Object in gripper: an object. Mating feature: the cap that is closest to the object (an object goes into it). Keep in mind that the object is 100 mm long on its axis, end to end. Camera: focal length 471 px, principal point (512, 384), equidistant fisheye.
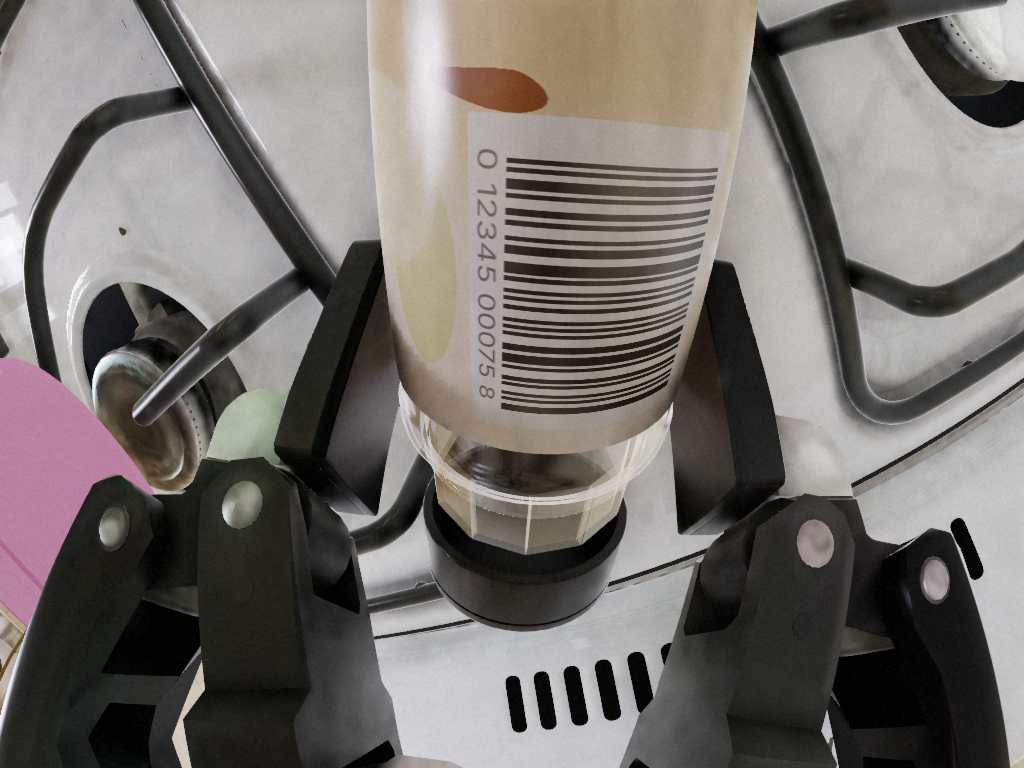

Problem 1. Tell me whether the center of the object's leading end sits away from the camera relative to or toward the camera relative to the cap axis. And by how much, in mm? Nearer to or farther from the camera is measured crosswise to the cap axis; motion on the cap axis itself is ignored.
toward, 1.9 mm
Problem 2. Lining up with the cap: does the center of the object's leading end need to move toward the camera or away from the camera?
away
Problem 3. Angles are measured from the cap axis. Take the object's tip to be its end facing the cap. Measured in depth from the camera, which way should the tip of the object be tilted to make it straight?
Toward the camera
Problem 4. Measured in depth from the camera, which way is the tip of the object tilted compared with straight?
Away from the camera
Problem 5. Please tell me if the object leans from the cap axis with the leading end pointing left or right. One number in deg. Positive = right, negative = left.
0
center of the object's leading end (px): (529, 471)
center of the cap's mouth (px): (526, 500)
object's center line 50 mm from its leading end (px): (549, 221)
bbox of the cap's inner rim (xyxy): [432, 443, 618, 576]
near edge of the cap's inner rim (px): (519, 575)
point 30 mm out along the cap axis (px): (536, 378)
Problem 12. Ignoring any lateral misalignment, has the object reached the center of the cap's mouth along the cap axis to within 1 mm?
no
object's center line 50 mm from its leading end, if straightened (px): (550, 209)
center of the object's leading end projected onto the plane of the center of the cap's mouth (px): (526, 506)
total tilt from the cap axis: 9°
